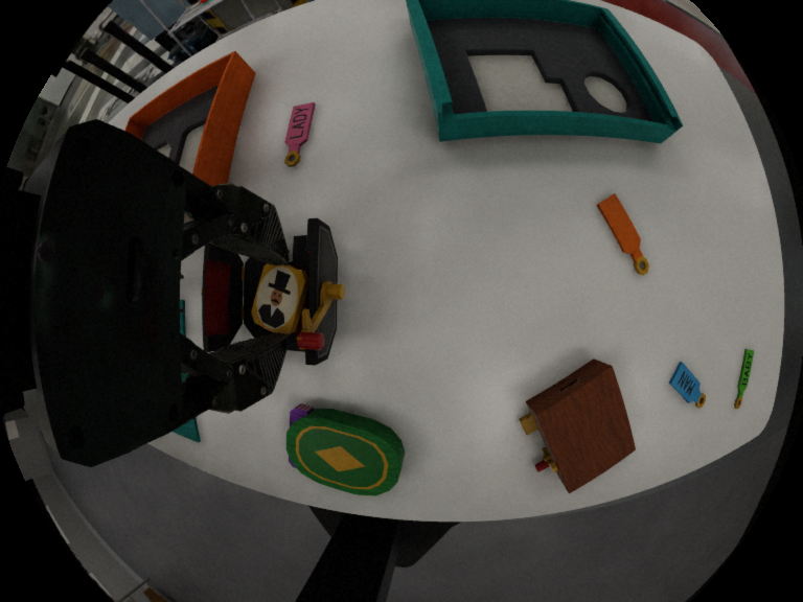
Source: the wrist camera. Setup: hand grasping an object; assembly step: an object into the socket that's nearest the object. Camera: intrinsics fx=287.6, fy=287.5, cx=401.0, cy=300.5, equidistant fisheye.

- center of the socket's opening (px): [281, 298]
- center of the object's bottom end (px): [281, 298]
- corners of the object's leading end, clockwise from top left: [271, 258], [313, 274], [293, 339], [254, 319]
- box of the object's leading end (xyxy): [254, 258, 313, 339]
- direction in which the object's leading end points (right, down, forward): [0.17, 0.01, 0.99]
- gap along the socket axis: 4 mm
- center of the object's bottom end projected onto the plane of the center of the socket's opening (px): [284, 298]

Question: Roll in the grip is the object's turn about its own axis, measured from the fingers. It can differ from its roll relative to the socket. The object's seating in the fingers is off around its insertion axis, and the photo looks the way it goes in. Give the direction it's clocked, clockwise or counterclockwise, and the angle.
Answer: clockwise, 19°

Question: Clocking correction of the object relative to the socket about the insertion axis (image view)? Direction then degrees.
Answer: CCW 19 deg

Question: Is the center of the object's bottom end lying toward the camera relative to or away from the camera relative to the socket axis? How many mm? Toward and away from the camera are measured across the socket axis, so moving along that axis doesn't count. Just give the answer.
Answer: toward, 2 mm

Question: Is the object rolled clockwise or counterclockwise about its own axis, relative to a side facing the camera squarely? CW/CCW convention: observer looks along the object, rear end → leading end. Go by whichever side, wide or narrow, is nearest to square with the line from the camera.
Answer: clockwise
